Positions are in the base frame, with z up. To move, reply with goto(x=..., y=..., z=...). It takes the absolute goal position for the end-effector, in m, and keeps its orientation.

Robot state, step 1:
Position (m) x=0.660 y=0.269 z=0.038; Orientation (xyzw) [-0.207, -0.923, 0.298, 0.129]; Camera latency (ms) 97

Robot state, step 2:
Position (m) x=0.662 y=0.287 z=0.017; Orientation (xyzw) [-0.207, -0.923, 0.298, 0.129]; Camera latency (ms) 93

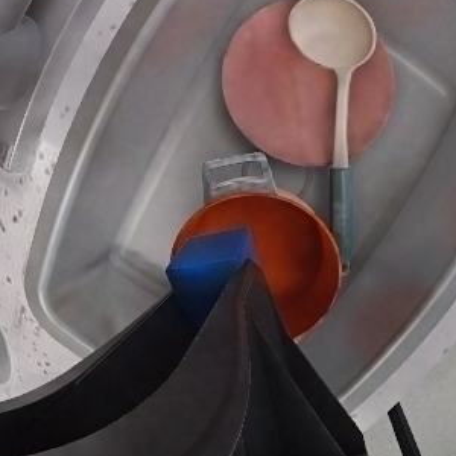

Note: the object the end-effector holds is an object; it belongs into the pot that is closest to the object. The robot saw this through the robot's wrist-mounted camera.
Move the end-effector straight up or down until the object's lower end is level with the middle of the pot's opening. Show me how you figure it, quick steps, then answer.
Now at x=0.662 y=0.287 z=0.017
Move by x=0.000 y=0.000 z=-0.009
x: 0.662 + 0.000 = 0.662
y: 0.287 + 0.000 = 0.287
z: 0.017 - 0.009 = 0.008
Answer: goto(x=0.662, y=0.287, z=0.008)
